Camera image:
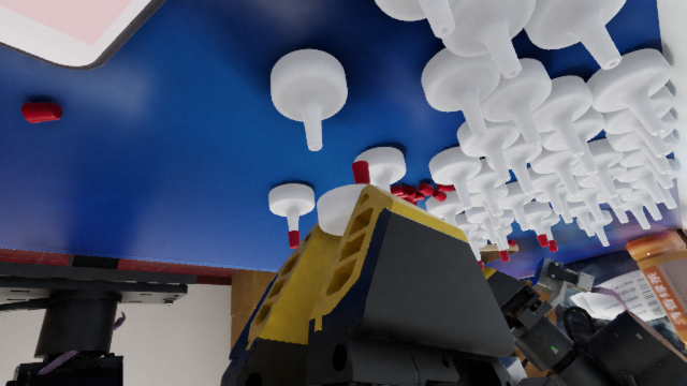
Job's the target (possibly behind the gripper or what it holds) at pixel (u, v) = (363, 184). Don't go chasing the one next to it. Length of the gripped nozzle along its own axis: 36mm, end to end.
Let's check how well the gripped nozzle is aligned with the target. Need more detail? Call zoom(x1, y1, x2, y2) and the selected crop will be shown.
zoom(290, 140, 410, 260)
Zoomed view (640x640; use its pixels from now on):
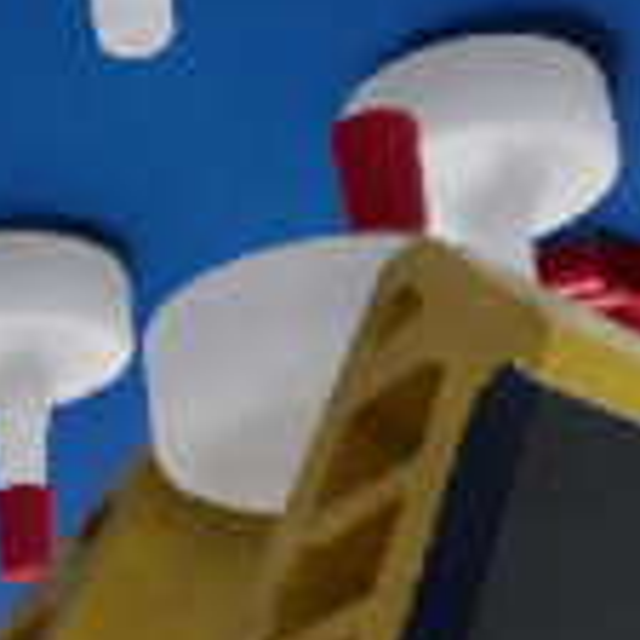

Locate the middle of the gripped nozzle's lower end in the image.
(332, 323)

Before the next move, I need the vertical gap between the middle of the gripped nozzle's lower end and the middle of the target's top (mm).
7.1 mm

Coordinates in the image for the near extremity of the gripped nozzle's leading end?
(315, 238)

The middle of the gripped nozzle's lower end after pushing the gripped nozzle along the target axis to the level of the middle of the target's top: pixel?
(321, 249)

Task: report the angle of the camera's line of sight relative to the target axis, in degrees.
63 degrees

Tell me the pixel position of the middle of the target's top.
(390, 238)

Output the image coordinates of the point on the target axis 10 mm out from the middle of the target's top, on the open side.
(408, 344)

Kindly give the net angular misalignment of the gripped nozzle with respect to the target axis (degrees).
0 degrees
